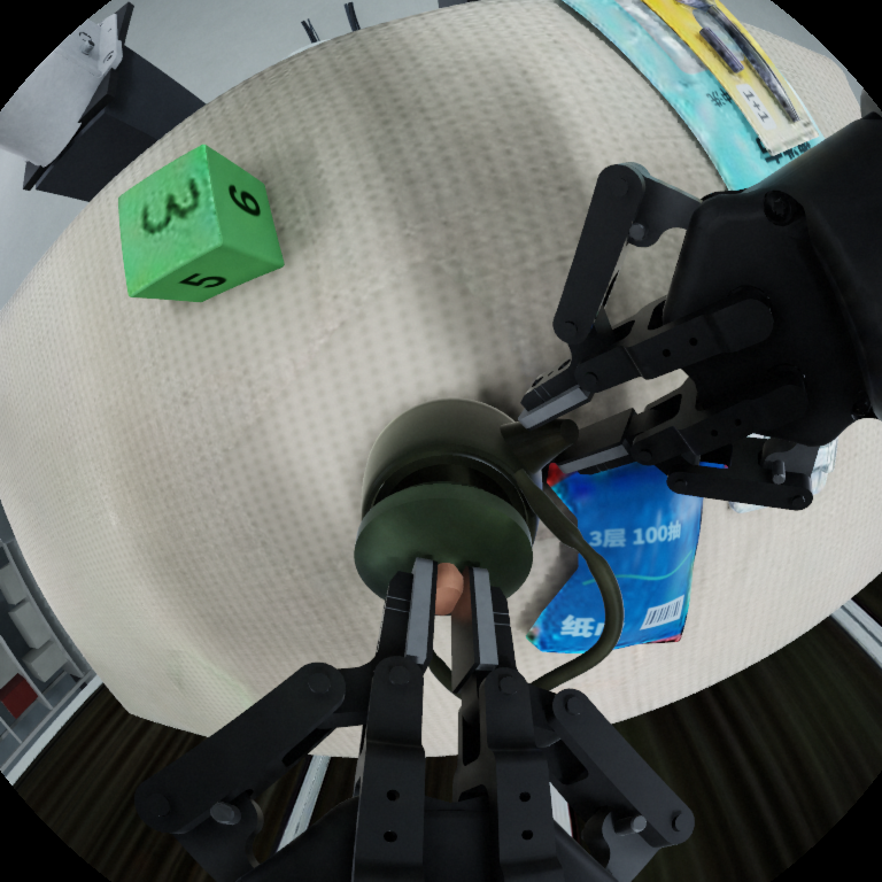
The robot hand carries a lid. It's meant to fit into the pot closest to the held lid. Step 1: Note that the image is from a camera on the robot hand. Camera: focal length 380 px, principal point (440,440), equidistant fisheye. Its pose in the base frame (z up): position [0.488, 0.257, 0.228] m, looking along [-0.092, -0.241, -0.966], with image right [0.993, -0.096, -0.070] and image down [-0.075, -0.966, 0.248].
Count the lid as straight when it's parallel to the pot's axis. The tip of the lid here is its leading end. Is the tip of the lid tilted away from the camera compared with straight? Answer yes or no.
no
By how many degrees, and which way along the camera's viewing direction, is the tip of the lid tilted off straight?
16° toward the camera
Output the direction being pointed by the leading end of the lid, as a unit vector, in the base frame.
[-0.02, 0.28, -0.96]
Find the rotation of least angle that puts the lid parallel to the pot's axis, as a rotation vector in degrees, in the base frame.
[-16, -1, 0]
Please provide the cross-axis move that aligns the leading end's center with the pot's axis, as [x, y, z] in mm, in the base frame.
[0.5, -4.2, 0.0]
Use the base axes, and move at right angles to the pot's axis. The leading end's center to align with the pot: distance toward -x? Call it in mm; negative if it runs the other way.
-0.5
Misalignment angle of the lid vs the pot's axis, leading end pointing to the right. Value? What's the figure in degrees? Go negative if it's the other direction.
-4
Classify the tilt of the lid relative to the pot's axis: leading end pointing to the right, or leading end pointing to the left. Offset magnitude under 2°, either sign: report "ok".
left
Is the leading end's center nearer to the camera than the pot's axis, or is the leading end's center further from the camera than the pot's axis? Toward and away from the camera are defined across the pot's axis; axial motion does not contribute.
nearer
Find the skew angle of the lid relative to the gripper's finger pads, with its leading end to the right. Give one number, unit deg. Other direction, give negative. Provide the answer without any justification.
0
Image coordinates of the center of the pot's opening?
(447,532)
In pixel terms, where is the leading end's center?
(443,538)
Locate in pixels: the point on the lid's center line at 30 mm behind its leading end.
(442,600)
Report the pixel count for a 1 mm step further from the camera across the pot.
2.0
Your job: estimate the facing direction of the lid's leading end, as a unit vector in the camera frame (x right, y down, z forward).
[0.02, -0.50, 0.86]
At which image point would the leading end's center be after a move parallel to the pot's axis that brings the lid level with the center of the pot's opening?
(445,523)
